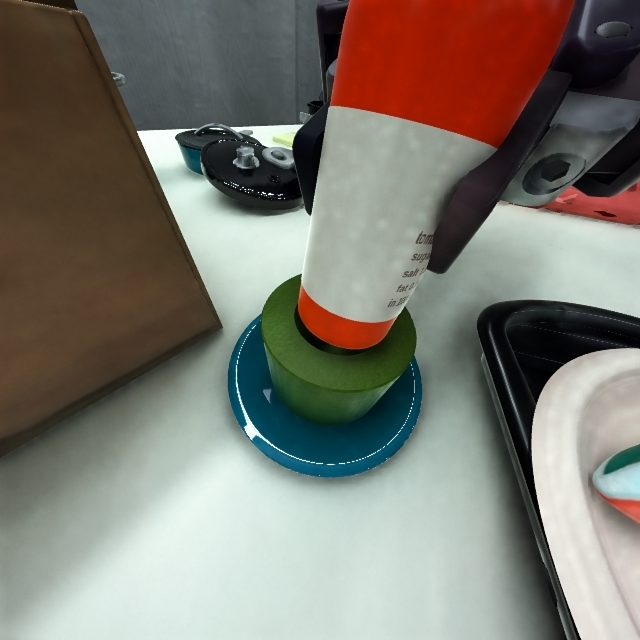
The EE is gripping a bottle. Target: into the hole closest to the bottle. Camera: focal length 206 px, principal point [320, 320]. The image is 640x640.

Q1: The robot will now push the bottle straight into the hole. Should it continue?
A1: Not yet. Tilt the bottle's back end 4 degrees left and 9 degrees to the near side, pivoting on its bottom. Shift the bottle 0.8 mm left and 3.7 mm to the far side. Then push it straight in.
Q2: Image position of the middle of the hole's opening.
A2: [339, 315]
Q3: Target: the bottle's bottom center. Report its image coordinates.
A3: [341, 318]
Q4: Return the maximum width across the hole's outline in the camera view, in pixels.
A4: 91
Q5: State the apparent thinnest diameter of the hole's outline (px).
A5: 68
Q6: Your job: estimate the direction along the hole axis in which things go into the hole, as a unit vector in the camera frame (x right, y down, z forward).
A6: [-0.09, 0.64, 0.77]
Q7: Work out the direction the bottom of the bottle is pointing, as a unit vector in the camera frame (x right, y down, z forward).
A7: [-0.20, 0.72, 0.66]
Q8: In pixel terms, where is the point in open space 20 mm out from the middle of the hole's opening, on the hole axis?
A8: [349, 275]
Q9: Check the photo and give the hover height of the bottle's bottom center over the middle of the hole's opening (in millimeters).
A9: 2.9
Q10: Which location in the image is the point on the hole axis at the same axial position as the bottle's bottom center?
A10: [340, 310]
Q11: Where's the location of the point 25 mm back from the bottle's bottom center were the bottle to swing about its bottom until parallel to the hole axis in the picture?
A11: [356, 261]
